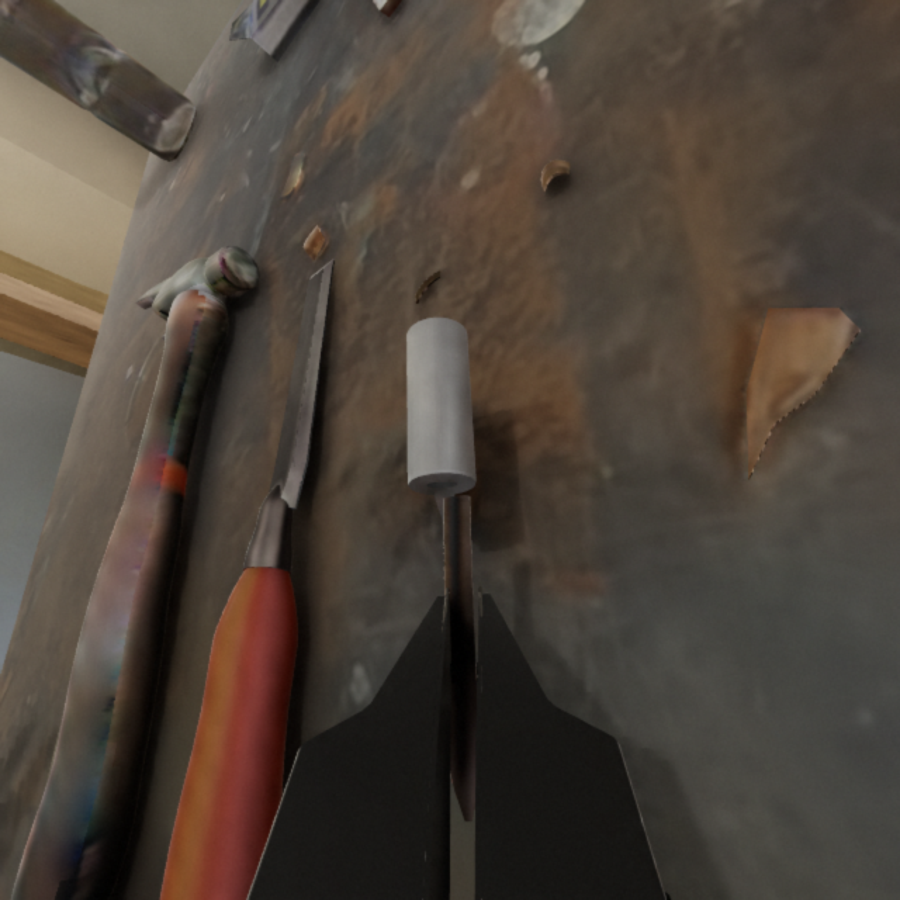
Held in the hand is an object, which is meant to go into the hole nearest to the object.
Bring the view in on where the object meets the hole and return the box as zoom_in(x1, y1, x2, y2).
zoom_in(270, 390, 580, 700)
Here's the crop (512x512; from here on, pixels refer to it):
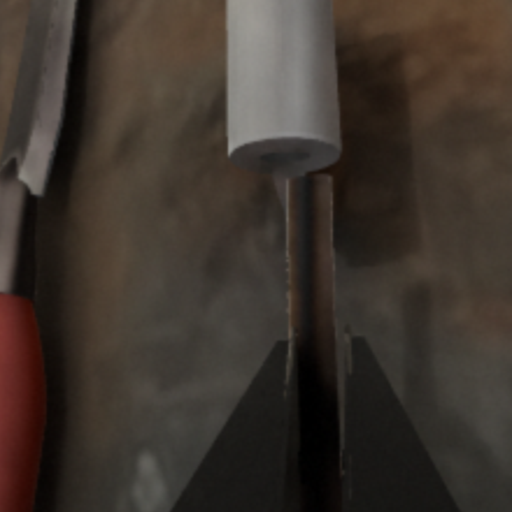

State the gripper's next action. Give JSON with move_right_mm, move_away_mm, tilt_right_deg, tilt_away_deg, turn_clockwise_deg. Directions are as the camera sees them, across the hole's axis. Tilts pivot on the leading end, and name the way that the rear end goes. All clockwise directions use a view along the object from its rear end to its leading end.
{"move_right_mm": -2.4, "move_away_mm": 5.6, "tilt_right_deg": 0, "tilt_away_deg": -2, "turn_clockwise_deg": 0}
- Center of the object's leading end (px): (308, 177)
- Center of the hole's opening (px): (284, 156)
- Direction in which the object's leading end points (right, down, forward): [-0.03, -0.93, 0.37]
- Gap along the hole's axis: 4.3 mm
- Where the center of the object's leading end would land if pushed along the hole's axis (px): (306, 138)
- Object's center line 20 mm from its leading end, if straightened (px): (317, 380)
